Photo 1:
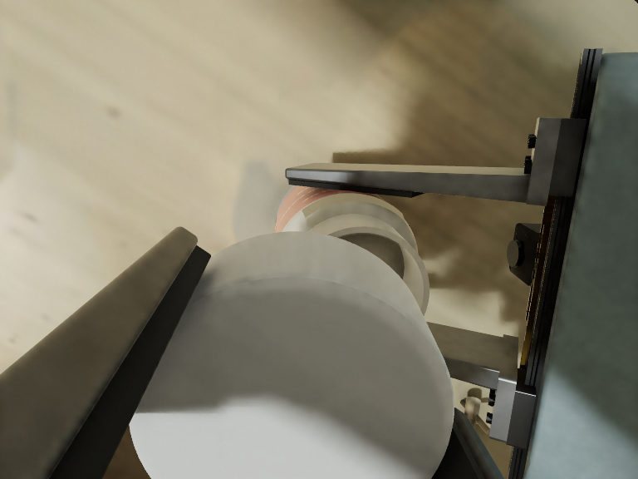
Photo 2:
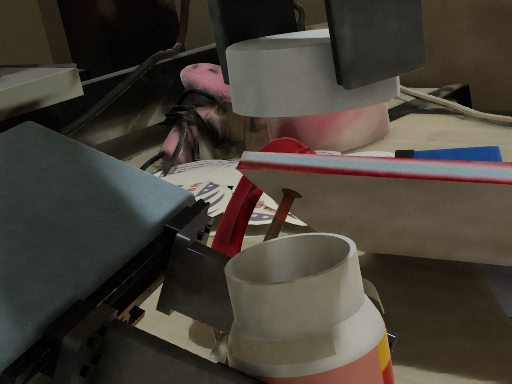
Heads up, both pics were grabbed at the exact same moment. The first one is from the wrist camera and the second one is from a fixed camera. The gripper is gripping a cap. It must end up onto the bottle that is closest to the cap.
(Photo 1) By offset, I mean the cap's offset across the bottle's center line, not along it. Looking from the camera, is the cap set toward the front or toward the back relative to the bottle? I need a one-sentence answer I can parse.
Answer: It is set toward the front.

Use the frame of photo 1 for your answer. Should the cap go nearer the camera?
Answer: No

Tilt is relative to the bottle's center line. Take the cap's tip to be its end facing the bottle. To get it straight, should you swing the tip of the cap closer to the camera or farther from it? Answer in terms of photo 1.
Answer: farther

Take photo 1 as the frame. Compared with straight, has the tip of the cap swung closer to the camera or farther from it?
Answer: closer

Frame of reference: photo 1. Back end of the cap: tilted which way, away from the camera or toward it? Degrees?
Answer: Away from the camera, 2°

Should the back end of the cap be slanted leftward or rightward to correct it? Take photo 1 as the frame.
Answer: It should be slanted rightward.

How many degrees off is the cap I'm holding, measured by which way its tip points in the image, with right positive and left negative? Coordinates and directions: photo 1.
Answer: 5°

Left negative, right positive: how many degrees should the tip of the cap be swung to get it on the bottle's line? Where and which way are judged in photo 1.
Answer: -5°

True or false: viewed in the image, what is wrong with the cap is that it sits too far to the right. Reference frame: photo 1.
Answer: False
